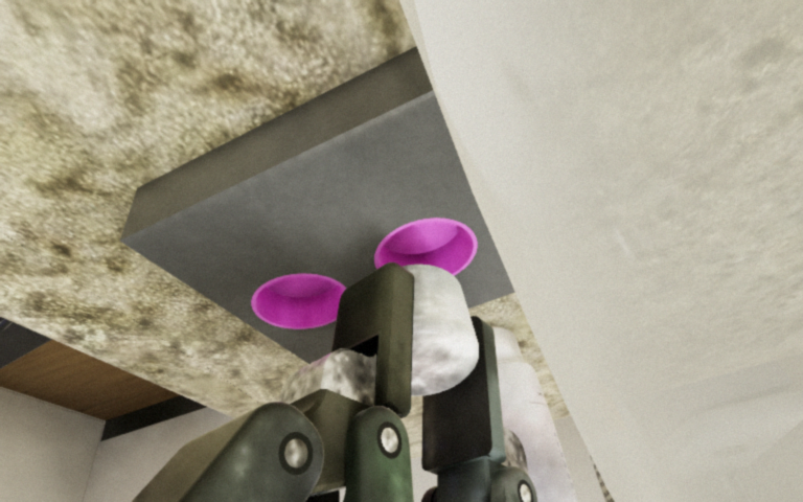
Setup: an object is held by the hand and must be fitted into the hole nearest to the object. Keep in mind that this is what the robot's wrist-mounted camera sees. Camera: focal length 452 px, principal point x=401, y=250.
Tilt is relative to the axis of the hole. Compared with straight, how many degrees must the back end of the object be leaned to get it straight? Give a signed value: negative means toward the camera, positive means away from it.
+11°

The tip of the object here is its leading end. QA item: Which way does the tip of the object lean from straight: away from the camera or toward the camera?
The tip leans 11° away from the camera.

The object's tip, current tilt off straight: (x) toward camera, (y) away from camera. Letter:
y

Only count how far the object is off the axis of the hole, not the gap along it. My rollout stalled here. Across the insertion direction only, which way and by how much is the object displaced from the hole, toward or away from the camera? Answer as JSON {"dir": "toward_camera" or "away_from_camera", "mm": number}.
{"dir": "toward_camera", "mm": 5.3}

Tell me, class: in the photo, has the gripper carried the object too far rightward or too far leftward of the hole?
It has carried it too far leftward.

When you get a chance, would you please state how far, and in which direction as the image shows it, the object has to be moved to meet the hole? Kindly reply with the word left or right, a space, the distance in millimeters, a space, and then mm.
right 6.9 mm

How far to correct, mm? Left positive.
-6.9 mm
